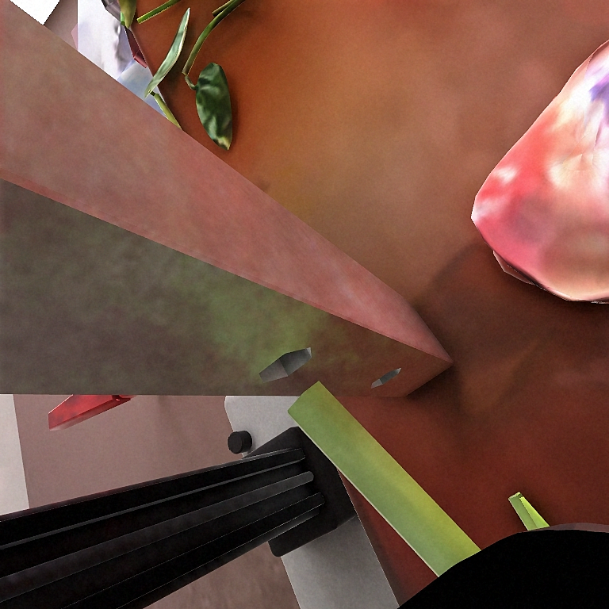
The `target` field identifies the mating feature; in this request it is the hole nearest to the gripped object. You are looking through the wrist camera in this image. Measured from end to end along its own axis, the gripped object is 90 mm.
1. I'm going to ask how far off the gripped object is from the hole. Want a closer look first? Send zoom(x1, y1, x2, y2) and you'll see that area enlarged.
zoom(190, 290, 480, 580)
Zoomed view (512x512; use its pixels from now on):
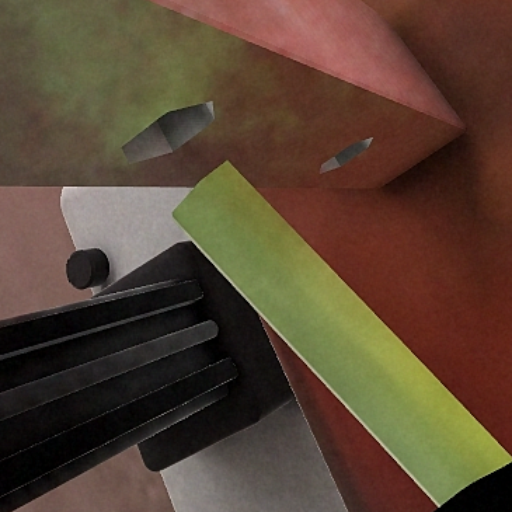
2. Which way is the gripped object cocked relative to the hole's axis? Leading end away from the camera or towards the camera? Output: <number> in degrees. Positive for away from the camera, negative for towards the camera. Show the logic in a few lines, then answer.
If it were straight, the gripped object would be seen about 75° from end-on
It's seen about 82° from end-on
Its tail end leans 82 - 75 = 7° away from the camera, so its leading end points towards the camera
So: -7
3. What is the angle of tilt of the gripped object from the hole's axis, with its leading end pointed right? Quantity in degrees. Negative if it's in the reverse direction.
-14
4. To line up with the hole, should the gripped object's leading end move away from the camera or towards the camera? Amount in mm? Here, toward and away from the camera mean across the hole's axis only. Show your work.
Leading end at (199, 189), hole at (170, 133)
Gap along the axis ≈ 6.1 mm
Pushed straight in, it lands at (170, 134)
Its miss has a component of 1.0 px away from the camera
Scale that way ≈ 3.46 px/mm
Offset = 1.0 / 3.46 = 0.3 mm
So: 0.3 mm towards
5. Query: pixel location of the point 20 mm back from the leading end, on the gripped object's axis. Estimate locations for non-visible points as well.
(356, 365)
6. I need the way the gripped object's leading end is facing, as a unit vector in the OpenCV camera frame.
[-0.67, -0.68, 0.29]
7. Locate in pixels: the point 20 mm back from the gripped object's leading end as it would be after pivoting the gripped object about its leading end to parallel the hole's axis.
(311, 404)
